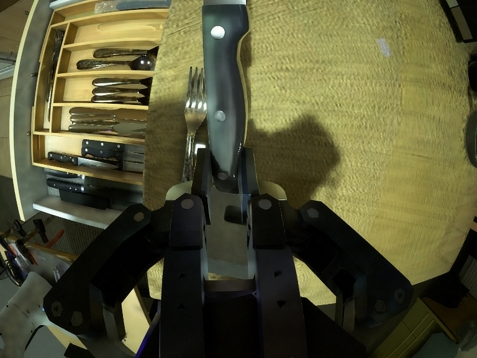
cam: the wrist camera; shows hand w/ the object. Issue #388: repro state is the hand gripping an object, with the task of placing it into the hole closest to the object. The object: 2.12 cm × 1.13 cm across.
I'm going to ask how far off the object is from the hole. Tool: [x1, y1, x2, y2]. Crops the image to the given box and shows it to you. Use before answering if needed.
[120, 60, 340, 280]
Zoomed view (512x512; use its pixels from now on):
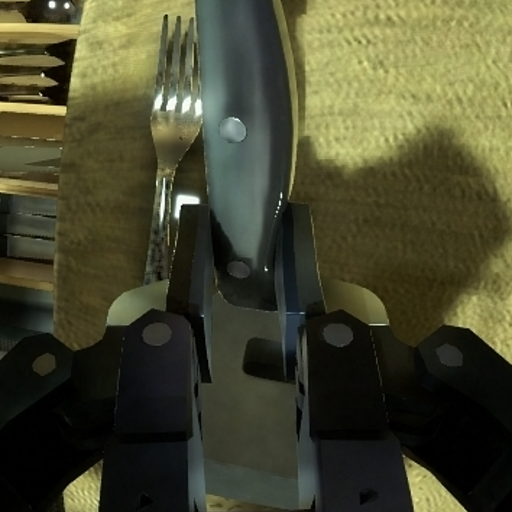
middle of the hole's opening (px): (281, 361)
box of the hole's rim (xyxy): [239, 335, 320, 389]
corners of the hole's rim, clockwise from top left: (248, 335), (320, 350), (315, 389), (239, 373)
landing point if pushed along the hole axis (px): (247, 355)
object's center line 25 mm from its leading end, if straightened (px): (269, 237)

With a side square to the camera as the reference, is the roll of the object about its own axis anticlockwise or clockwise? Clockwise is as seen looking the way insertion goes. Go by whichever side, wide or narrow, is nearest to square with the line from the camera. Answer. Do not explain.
clockwise

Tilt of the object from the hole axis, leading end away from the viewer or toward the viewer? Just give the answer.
toward

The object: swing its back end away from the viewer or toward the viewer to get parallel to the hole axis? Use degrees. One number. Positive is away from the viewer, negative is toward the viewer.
-4

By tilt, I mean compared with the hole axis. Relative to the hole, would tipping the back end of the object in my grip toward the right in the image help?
Yes

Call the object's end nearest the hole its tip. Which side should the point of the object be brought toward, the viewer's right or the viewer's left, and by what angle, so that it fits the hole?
The viewer's left, 8°

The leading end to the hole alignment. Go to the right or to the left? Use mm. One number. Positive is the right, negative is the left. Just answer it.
+11.7

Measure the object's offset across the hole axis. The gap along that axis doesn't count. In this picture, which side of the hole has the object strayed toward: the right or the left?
It has strayed toward the left.

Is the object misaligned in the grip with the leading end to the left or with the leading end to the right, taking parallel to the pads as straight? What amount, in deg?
2 degrees right
